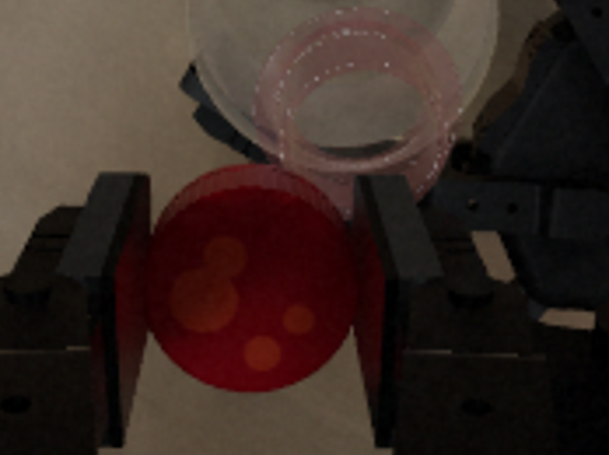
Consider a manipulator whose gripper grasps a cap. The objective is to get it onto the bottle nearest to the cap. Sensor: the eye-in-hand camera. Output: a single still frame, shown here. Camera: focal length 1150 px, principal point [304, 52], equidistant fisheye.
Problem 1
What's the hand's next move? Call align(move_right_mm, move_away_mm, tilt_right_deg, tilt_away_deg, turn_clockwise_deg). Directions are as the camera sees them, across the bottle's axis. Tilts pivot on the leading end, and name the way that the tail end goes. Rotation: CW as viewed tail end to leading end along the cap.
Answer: align(17.6, -14.4, -2, 11, 0)
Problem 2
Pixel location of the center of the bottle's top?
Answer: [364, 143]
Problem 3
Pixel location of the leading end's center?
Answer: [250, 262]
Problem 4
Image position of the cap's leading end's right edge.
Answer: [352, 253]
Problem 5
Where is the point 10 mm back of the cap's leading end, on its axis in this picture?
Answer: [251, 282]
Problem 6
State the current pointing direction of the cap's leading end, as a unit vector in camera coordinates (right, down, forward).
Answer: [-0.05, -0.09, 0.99]
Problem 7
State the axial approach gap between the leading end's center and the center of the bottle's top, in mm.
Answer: 6.5
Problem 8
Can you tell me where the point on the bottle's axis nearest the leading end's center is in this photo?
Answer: [368, 160]
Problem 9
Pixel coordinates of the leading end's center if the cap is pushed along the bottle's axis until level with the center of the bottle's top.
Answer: [251, 243]
